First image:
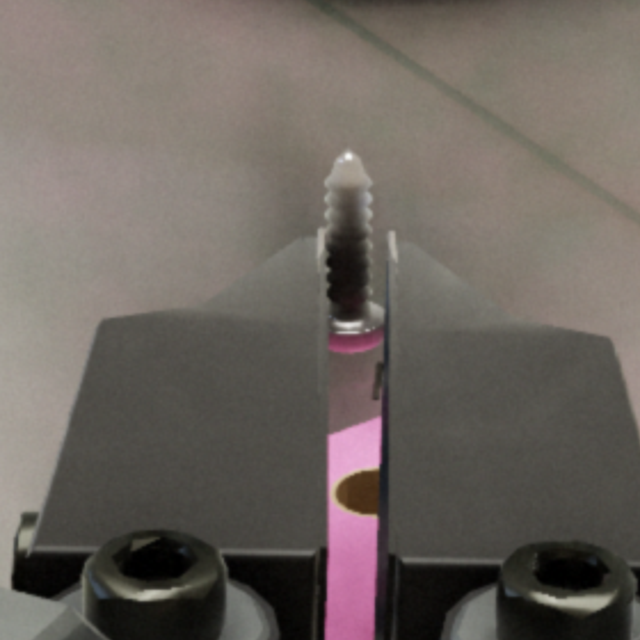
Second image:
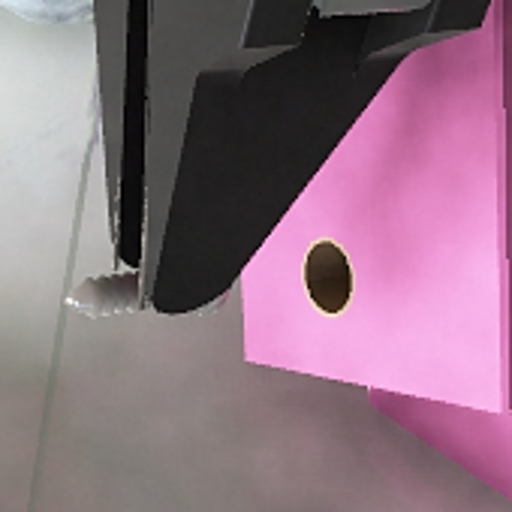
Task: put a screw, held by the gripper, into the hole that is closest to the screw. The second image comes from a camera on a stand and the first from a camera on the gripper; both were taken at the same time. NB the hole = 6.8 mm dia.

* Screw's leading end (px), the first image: (349, 341)
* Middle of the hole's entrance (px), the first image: (377, 491)
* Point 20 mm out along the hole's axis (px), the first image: (375, 265)
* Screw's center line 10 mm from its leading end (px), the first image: (348, 218)
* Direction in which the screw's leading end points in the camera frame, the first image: [-0.03, 0.93, 0.38]
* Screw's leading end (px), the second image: (217, 278)
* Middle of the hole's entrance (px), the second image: (327, 277)
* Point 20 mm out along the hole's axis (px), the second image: (152, 305)
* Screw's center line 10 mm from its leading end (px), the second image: (120, 293)
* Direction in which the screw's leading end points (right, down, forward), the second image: [0.85, -0.14, 0.50]
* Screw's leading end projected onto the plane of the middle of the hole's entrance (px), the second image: (354, 257)
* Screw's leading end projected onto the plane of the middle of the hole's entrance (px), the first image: (352, 520)

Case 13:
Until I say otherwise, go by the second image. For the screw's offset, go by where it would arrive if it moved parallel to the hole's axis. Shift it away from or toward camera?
Away

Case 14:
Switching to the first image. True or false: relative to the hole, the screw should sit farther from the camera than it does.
True

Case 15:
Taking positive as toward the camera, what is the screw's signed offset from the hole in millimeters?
+4.1 mm
